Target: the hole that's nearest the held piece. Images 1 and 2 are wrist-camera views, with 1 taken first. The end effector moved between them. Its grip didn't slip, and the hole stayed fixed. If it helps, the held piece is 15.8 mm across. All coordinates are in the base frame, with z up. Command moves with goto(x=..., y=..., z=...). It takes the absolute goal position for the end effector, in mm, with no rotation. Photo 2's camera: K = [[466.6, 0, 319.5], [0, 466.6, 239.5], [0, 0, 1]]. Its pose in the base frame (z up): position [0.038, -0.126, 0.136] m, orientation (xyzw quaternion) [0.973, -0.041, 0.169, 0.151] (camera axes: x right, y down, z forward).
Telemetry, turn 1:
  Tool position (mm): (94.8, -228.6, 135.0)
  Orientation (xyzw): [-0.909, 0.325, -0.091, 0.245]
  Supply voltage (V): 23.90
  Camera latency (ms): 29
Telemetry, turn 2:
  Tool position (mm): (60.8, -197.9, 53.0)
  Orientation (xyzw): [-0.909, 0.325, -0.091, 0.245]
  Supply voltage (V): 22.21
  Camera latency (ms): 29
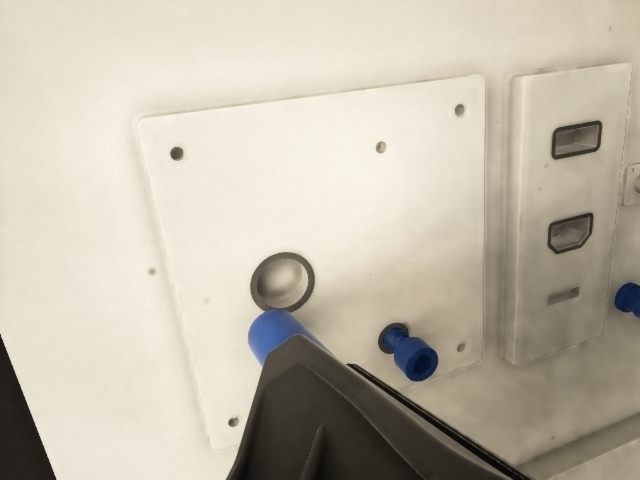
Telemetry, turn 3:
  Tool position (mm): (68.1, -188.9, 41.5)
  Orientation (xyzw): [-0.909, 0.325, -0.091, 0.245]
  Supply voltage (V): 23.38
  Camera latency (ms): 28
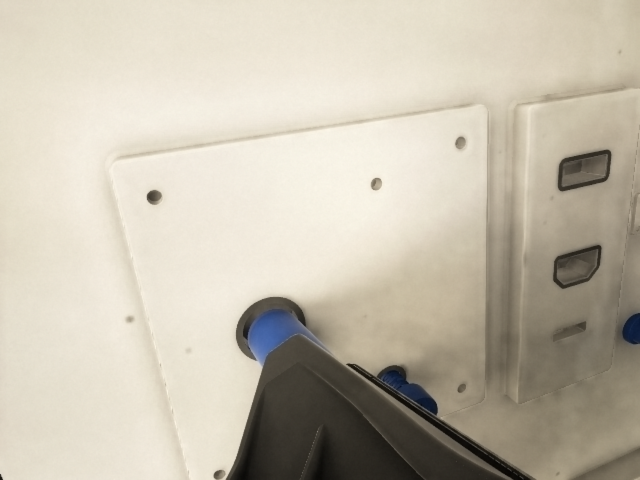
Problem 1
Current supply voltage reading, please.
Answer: 23.38 V
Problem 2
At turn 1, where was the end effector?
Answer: (94.8, -228.6, 135.0)
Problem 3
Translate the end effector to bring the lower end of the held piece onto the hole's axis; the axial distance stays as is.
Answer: goto(x=68.1, y=-188.7, z=41.5)
